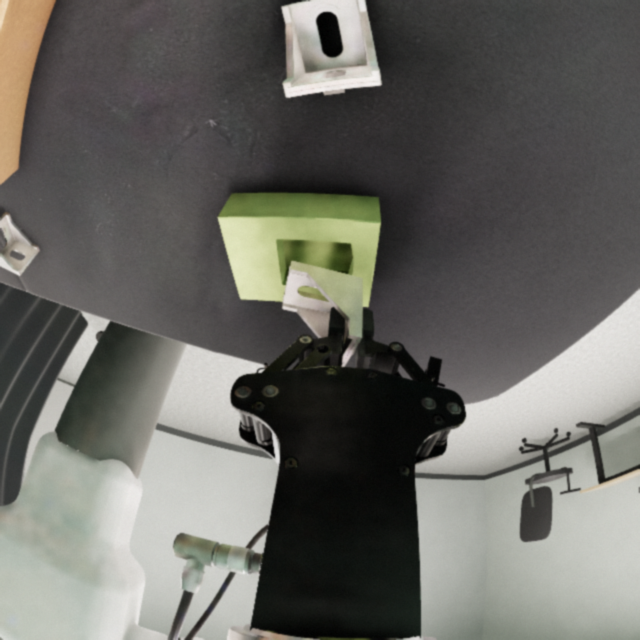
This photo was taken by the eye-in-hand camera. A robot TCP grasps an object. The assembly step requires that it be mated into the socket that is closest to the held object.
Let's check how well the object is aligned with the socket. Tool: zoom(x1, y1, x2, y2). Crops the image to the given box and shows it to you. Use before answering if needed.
zoom(240, 190, 430, 380)
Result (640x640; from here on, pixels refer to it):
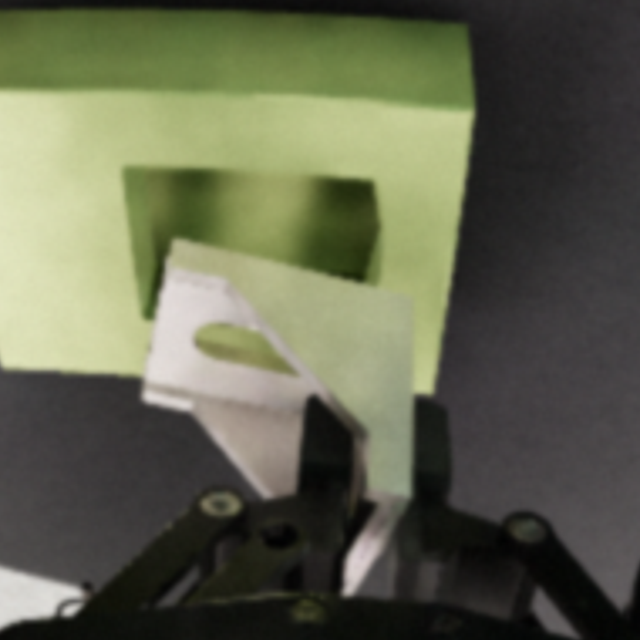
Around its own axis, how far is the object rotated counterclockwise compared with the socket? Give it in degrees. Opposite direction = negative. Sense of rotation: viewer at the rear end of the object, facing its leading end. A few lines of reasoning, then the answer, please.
Across its leading end, its midline runs from (172, 303) to (378, 349)
Matched to the socket, that would run from (172, 319) to (382, 333)
So it's rolled about 13° clockwise
Answer: -13
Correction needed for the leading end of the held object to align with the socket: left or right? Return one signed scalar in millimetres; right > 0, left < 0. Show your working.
Leading end at (276, 326), socket at (255, 253)
Gap along the axis ≈ 9.6 mm
Pushed straight in, it lands at (281, 286)
Its miss has a component of 30.7 px right
Scale that way ≈ 5.78 px/mm
Offset = 30.7 / 5.78 = 5.3 mm
Answer: -5.3
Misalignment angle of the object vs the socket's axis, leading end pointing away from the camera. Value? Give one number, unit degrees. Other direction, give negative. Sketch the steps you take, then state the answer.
Leading end at (276, 326)
30 mm back along its center line: (258, 471)
If it were straight, that would be at (258, 468)
The difference has a component of 2.7 px farther from the camera
At about 3.87 px/mm, that's 2.7 / 3.87 = 0.7 mm
Its rear end leans asin(0.7 / 30) = 1° that way, so its leading end points closer to the camera
Answer: -1
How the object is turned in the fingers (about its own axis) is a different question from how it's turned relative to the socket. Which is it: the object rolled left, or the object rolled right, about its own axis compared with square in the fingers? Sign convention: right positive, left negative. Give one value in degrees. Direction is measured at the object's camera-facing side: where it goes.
12
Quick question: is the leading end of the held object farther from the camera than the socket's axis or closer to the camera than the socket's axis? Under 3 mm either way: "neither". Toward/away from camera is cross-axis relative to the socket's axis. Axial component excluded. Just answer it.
Farther
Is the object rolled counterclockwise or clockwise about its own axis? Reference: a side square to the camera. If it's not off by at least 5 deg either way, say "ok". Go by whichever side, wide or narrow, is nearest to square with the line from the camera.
Clockwise
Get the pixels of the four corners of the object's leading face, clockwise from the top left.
(176, 287), (385, 334), (371, 363), (169, 318)
